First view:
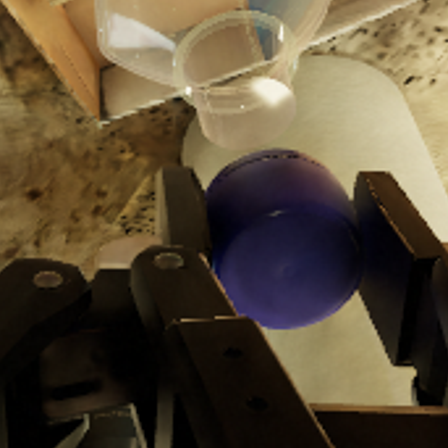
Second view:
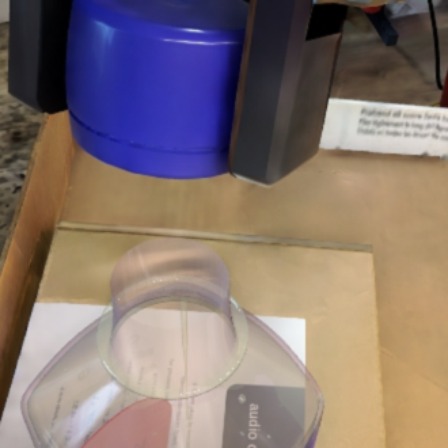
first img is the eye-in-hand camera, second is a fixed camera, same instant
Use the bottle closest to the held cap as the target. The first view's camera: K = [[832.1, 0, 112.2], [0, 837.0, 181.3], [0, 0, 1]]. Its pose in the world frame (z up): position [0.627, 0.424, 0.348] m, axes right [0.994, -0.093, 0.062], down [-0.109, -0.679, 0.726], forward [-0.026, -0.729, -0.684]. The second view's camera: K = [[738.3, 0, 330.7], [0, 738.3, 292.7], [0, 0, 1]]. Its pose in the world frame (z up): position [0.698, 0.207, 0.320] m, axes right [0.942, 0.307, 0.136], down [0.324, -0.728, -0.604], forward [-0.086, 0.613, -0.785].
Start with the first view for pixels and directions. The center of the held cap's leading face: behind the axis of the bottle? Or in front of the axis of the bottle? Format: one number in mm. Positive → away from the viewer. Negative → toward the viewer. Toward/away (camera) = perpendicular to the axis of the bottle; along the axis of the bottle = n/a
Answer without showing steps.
-3.5
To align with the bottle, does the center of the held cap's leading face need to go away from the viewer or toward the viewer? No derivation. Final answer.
Away
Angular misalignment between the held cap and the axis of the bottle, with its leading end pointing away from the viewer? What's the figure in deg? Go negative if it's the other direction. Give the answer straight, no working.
+19
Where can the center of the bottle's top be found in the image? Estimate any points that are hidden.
(248, 115)
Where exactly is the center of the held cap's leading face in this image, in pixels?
(270, 211)
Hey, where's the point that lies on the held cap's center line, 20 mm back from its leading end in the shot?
(287, 266)
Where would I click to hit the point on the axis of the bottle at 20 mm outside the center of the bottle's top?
(263, 176)
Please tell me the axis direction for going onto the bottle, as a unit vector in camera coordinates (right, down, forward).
[-0.06, -0.73, 0.68]
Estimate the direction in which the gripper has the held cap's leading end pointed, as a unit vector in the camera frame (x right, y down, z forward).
[0.01, -0.48, 0.88]
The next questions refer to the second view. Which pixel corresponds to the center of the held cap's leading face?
(166, 139)
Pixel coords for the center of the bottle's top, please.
(170, 280)
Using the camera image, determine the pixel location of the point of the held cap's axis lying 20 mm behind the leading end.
(175, 14)
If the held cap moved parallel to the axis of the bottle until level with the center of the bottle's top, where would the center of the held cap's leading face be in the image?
(173, 266)
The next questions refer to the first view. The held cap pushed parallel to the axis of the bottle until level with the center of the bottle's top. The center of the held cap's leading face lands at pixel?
(243, 105)
